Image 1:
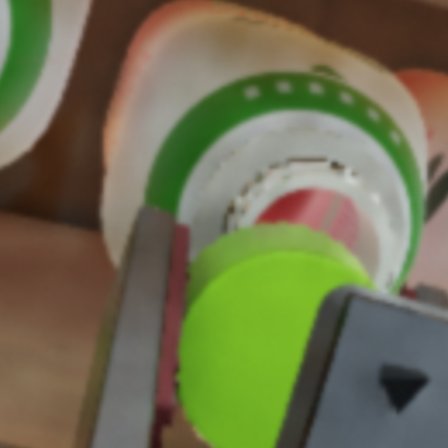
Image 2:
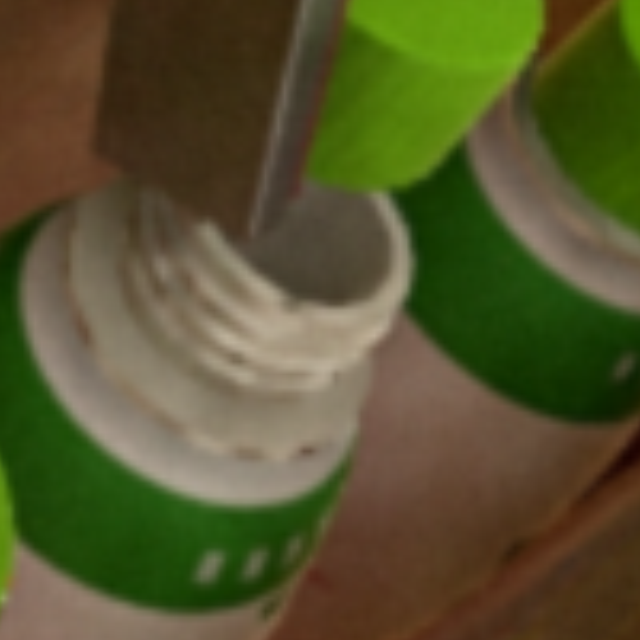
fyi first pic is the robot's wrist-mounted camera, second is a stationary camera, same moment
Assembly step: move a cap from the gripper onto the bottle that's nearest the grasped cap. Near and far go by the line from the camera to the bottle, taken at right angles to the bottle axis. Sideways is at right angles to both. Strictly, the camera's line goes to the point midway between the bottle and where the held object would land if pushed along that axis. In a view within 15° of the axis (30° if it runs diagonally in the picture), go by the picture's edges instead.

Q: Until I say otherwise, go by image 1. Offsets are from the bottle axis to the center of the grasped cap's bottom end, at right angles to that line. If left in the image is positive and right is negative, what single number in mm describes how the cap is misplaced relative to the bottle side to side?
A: +10 mm
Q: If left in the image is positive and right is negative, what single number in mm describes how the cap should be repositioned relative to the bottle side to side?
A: -10 mm
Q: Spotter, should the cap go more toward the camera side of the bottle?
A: Yes
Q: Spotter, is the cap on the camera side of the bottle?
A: No
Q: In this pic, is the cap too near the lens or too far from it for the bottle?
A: Too far
